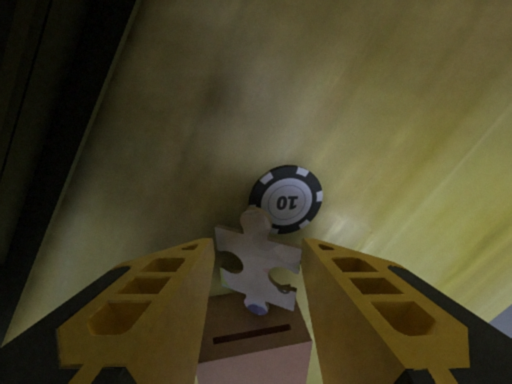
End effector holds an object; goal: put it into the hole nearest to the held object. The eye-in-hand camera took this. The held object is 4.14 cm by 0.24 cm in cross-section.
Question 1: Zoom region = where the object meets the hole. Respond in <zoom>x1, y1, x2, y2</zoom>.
<zoom>120, 134, 370, 384</zoom>
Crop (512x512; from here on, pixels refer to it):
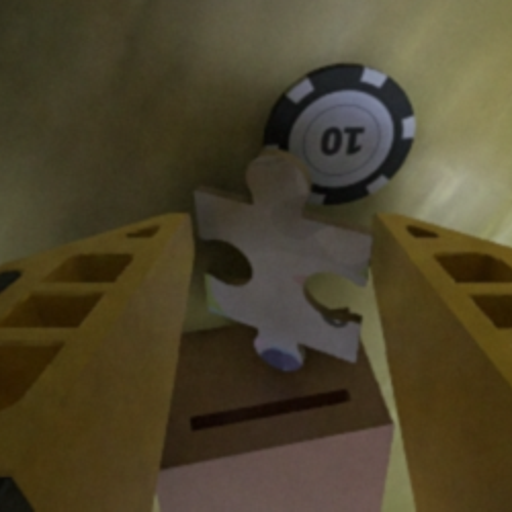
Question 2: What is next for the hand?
Tilt the object's rear end 3° farther from the camera, pivoting on its leading end. Twist it 31° counterclockwise, as seen from its rear end. Move the object 2.5 mm left and 10.6 mm closer to the camera. Then push it straight in.
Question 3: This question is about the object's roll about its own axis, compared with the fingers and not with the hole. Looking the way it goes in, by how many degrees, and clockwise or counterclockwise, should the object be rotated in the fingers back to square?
It should be rotated 22° counterclockwise back to square.
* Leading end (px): [279, 364]
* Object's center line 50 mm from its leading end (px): [278, 229]
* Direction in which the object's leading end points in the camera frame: [0.00, 0.88, 0.47]
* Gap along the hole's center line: 2.4 mm
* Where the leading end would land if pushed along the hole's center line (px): [279, 369]
